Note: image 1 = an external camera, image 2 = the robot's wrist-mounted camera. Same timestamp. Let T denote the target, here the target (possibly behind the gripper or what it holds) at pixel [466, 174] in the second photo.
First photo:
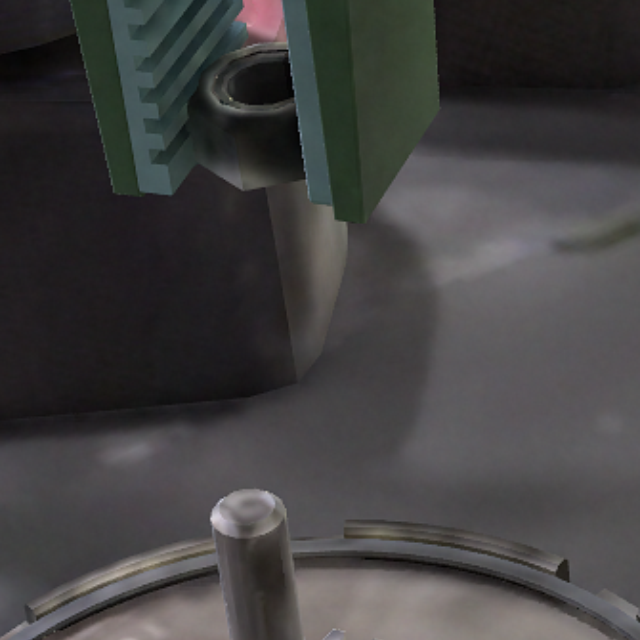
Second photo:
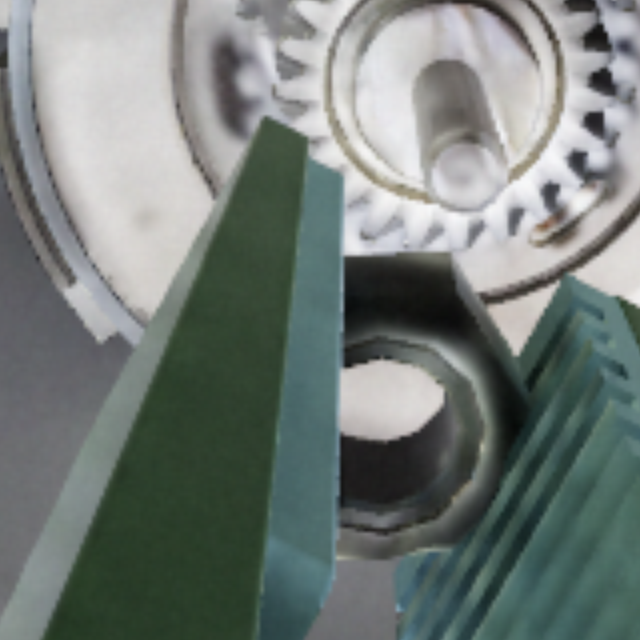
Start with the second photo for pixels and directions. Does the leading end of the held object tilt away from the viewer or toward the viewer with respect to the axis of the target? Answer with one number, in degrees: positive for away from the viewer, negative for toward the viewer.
-1

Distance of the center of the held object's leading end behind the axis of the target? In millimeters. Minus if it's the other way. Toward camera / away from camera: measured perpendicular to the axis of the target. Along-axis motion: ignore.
-3.8

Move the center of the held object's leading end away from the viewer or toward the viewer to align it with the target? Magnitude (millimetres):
3.8 mm away

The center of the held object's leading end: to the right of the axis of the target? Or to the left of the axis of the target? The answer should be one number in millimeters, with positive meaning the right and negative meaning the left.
-9.0
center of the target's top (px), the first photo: (246, 506)
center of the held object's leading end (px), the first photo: (276, 142)
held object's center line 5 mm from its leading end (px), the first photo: (270, 105)
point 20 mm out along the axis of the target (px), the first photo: (227, 376)
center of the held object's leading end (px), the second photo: (379, 375)
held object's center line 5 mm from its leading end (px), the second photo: (380, 410)
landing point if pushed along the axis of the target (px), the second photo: (374, 151)
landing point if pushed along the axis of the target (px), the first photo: (325, 508)
